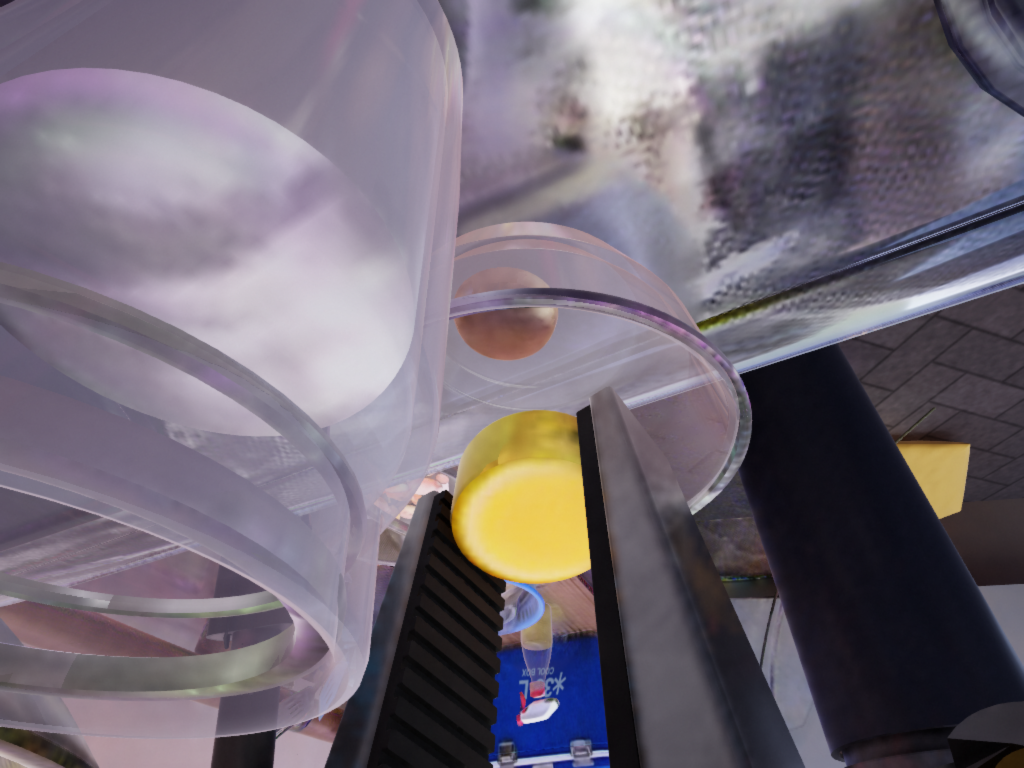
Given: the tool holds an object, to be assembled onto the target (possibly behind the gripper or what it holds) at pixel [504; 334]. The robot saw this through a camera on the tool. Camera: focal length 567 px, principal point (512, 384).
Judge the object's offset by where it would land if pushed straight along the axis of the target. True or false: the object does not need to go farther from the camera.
True
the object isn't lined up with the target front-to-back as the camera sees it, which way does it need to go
forward, toward the camera
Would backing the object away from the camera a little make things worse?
Yes
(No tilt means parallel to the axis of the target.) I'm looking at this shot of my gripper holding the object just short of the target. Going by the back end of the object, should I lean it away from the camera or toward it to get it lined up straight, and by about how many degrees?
Away from the camera, 15°
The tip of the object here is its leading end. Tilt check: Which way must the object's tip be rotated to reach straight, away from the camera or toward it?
The tip must be rotated 15° toward the camera.
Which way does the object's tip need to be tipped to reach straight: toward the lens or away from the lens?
Toward the lens, by 15°.
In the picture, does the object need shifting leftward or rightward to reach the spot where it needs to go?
It needs shifting leftward.
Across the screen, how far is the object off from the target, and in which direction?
6.3 mm to the right
